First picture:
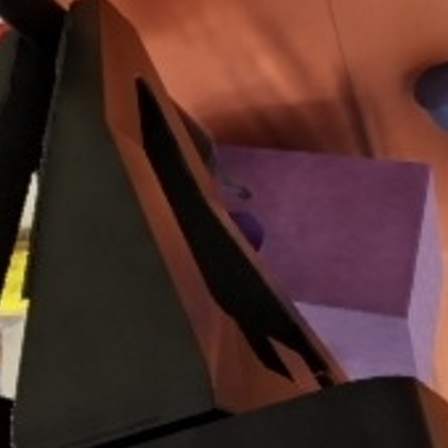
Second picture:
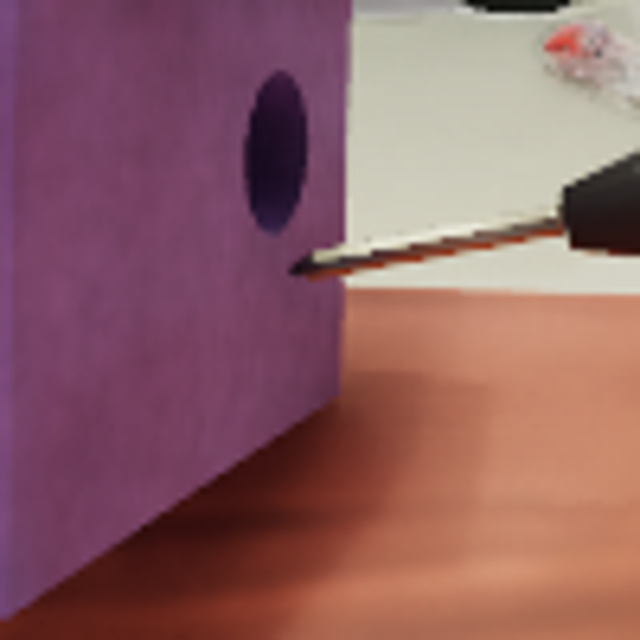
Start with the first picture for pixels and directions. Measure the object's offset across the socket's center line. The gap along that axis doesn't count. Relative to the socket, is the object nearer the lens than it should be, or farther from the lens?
Farther

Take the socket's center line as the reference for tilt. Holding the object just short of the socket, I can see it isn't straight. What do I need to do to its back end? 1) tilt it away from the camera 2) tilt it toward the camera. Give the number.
1

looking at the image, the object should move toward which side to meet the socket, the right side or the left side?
the left side

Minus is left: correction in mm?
-6.6 mm

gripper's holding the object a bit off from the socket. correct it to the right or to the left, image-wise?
to the left

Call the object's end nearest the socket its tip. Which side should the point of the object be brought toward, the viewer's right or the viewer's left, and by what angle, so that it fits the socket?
The viewer's left, 14°
